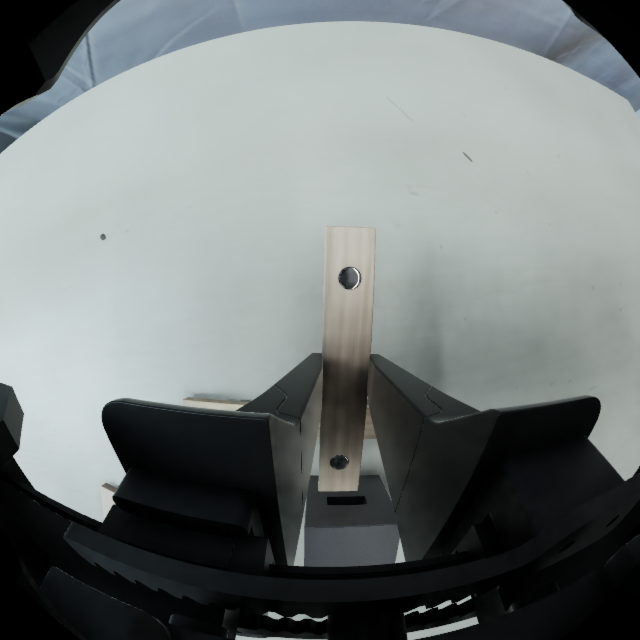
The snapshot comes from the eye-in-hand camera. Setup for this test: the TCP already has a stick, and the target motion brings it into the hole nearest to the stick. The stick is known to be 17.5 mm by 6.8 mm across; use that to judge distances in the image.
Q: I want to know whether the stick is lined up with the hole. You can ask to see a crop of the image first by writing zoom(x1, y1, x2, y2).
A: zoom(230, 310, 430, 510)
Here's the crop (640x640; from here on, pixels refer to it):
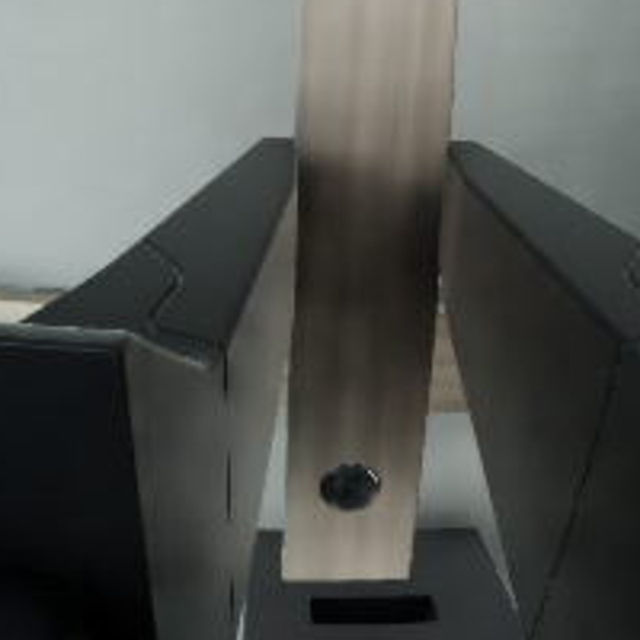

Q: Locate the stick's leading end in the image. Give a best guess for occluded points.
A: (345, 566)

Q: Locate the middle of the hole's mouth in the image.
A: (373, 610)

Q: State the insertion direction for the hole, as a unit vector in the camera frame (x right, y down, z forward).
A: [-0.03, 1.00, -0.06]

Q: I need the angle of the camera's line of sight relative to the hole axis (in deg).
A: 58 degrees

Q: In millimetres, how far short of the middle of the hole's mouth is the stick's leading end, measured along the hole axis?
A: 12.7 mm

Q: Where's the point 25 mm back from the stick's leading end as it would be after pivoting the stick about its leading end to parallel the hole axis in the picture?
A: (352, 407)

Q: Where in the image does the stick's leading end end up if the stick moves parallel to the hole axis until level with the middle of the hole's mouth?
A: (341, 637)

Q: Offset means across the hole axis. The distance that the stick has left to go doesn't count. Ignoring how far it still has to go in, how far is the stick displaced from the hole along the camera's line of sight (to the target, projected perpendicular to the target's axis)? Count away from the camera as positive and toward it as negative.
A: -8.5 mm

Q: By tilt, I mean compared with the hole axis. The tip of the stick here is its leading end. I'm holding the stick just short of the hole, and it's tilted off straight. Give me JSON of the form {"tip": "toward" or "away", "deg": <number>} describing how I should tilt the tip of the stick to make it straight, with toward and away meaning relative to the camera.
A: {"tip": "toward", "deg": 13}

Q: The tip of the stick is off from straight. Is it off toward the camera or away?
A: away

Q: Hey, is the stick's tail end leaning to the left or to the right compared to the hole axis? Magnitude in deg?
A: Right, 1 degree

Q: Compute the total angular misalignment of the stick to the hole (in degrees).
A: 13 degrees
